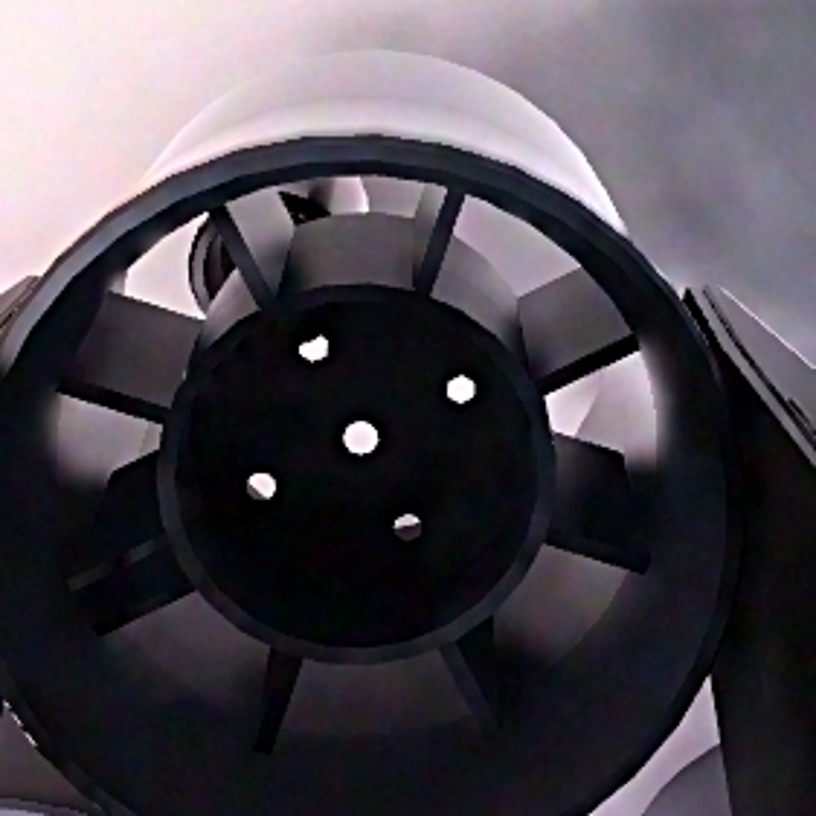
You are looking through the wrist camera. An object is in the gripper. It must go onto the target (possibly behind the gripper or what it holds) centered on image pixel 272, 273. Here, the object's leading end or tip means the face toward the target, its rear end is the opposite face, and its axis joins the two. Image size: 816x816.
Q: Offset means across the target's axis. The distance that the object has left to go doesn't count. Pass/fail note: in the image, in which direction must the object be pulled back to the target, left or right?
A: Left
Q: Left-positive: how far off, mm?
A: -10.7 mm
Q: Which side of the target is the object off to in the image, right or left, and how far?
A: Right, 10.7 mm
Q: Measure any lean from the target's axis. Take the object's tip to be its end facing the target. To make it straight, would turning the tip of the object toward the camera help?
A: Yes
